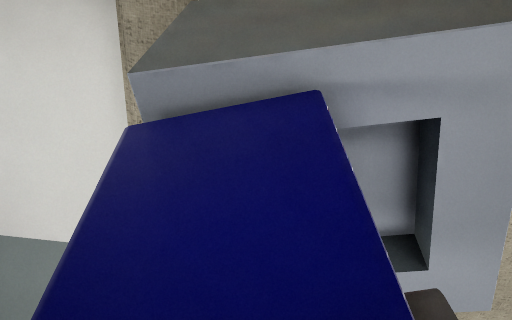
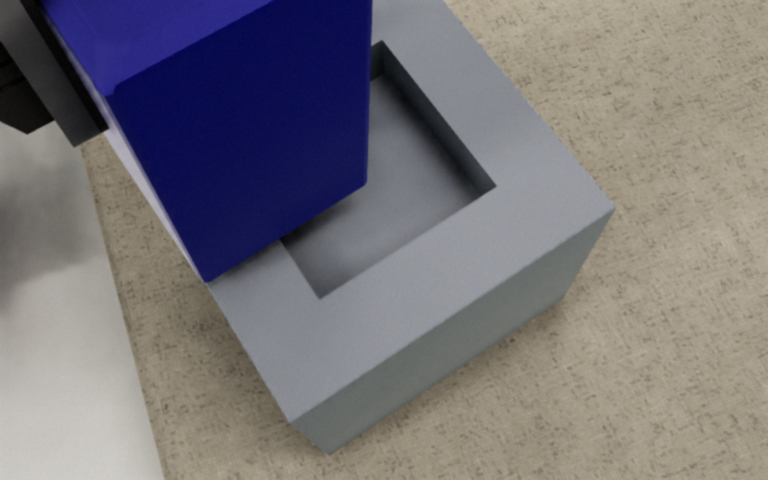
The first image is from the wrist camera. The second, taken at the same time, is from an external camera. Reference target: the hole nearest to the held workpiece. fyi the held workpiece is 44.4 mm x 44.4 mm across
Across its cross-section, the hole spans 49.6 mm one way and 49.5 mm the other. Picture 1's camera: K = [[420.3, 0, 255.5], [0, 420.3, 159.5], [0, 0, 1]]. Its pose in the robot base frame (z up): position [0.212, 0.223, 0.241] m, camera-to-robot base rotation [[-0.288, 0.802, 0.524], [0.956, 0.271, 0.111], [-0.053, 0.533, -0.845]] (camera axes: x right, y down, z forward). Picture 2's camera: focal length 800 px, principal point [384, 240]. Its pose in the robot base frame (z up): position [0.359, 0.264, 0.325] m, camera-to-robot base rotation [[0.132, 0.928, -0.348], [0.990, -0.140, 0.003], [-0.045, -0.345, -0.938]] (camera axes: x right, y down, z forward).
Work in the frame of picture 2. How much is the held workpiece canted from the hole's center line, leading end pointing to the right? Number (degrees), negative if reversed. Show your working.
Leading end at [238, 162]
50 mm back along its center line: [199, 31]
If it were straight, that would be at [176, 38]
The difference has a component of 24.1 px to the right
At about 5.71 px/mm, that's 24.1 / 5.71 = 4.2 mm
Its tail end leans asin(4.2 / 50) = 5° that way, so its leading end points to the left
So: -5
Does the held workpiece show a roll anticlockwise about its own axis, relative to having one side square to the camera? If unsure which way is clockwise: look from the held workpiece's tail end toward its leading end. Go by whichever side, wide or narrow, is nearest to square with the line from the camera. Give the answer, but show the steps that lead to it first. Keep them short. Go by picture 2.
Across its leading end, its midline runs from [154, 211] to [316, 115]
Square to the camera, that would run from [144, 187] to [328, 137]
So it's rolled about 17° anticlockwise
So: yes
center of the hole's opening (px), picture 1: [337, 211]
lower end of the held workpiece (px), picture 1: [241, 186]
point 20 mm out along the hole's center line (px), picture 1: [347, 267]
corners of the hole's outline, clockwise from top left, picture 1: [227, 140], [442, 116], [429, 270], [258, 281]
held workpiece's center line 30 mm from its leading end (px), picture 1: [242, 281]
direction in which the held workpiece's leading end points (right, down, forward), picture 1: [-0.03, -0.54, 0.84]
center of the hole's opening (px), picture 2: [352, 162]
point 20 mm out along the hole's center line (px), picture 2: [344, 121]
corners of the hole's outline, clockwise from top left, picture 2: [212, 138], [382, 39], [498, 186], [318, 301]
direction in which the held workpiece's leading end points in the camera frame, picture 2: [-0.03, 0.37, 0.93]
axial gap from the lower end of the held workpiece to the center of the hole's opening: 3.9 mm
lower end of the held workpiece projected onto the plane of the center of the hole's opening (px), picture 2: [241, 169]
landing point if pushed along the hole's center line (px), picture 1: [242, 177]
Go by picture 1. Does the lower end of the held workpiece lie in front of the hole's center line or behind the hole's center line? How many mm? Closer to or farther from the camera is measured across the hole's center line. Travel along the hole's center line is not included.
in front, 11.4 mm
